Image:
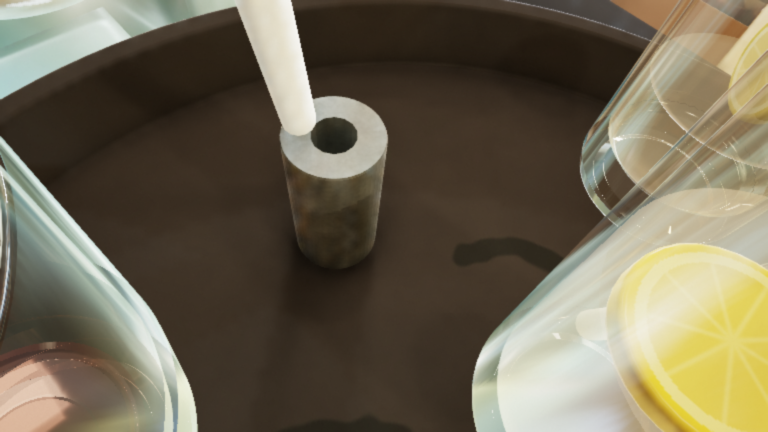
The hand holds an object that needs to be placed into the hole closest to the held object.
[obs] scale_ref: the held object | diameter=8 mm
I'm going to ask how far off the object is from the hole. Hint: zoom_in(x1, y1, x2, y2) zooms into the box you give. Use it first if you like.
zoom_in(190, 20, 390, 220)
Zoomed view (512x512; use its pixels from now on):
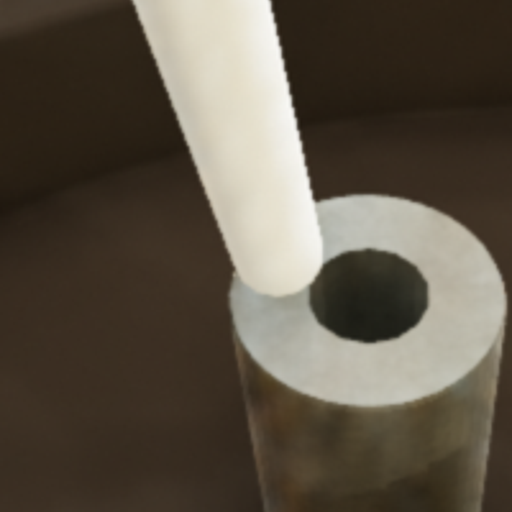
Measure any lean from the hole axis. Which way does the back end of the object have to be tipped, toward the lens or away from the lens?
Away from the lens
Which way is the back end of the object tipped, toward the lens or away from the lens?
Toward the lens
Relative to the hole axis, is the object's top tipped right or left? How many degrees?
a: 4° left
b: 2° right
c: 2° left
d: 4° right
a
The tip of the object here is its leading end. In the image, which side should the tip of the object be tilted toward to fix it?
Left
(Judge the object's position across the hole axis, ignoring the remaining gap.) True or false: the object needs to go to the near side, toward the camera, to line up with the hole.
True
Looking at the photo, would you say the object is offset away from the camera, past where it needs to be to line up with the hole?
Yes
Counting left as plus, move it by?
-8 mm
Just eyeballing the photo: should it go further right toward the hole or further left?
It should go further right.
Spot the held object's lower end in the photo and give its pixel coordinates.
[278, 255]
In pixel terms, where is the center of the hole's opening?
[368, 294]
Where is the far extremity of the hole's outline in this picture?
[364, 248]
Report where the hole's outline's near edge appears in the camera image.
[373, 343]
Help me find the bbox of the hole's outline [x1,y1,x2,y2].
[308, 248, 428, 343]
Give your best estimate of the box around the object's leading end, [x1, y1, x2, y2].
[234, 215, 322, 295]
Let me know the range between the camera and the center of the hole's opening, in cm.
11.1 cm
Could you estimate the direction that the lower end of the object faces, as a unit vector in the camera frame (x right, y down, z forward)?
[-0.04, 0.26, 0.96]
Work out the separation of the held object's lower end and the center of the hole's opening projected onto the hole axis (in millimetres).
3 mm
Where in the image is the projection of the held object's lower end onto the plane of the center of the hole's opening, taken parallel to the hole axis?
[281, 279]
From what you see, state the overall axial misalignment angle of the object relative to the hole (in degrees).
15°
